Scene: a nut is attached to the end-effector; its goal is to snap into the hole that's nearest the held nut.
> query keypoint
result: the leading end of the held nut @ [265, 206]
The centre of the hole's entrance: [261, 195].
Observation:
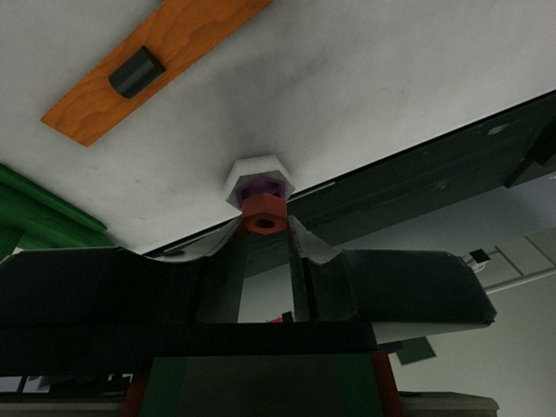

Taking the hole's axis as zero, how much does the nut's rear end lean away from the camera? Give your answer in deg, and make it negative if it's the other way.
4

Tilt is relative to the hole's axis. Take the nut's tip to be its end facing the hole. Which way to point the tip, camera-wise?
Away from the camera.

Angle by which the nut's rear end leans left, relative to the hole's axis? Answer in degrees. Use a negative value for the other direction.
14

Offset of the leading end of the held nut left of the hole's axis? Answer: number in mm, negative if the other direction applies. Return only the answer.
-0.8
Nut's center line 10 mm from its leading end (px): [264, 218]
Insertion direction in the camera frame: [-0.23, -0.78, 0.58]
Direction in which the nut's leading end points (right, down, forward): [0.00, -0.85, 0.52]
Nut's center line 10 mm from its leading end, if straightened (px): [268, 217]
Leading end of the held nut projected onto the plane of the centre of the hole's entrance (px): [262, 194]
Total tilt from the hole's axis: 14°
